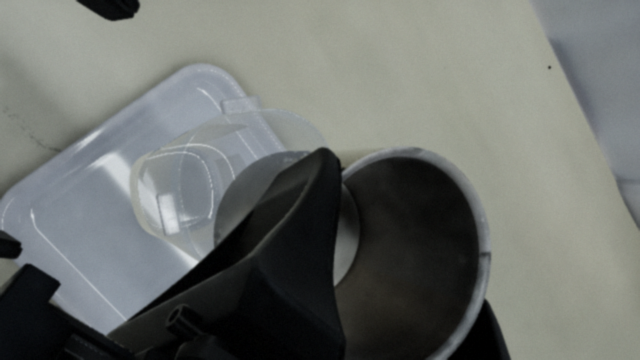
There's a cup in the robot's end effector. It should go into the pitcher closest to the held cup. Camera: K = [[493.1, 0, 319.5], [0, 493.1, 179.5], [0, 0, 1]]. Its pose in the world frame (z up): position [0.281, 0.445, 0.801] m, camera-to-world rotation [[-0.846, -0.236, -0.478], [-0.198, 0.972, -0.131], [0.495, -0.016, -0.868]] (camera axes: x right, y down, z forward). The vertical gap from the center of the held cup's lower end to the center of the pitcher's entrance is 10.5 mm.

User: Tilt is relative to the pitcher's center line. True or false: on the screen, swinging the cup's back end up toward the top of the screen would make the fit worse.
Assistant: False

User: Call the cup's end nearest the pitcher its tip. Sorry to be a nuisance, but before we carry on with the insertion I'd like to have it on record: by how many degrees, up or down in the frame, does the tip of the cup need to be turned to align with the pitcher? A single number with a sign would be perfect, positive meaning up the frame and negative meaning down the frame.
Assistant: -3°

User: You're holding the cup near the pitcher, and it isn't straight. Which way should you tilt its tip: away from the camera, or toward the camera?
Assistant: toward

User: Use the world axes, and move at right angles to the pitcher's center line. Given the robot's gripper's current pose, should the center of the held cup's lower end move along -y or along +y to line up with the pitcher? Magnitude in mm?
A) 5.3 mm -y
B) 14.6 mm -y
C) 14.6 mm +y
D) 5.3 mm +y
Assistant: B

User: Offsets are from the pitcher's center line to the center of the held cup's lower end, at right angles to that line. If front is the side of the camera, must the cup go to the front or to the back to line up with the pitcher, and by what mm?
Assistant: To the front, 8.9 mm.

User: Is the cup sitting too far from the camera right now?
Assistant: Yes

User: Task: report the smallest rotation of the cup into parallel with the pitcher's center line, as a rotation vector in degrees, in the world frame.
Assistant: [3, -1, 0]

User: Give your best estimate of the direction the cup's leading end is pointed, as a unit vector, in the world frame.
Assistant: [-0.02, -0.06, -1.00]

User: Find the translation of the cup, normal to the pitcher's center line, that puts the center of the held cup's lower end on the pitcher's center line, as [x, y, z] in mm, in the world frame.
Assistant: [10.7, -14.6, 0.0]

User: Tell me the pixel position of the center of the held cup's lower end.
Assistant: (291, 231)

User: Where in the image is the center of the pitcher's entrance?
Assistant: (267, 192)

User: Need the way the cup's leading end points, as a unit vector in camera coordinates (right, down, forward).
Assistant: [-0.47, -0.04, 0.88]

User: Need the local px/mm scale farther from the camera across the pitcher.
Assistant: 2.1

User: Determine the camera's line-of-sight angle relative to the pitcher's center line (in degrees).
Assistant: 24 degrees

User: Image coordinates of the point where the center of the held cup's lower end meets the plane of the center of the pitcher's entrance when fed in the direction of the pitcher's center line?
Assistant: (281, 229)

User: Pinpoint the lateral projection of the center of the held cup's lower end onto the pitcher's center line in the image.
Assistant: (276, 193)

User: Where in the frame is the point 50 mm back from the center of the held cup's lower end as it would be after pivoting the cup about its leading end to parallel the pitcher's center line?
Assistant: (355, 241)
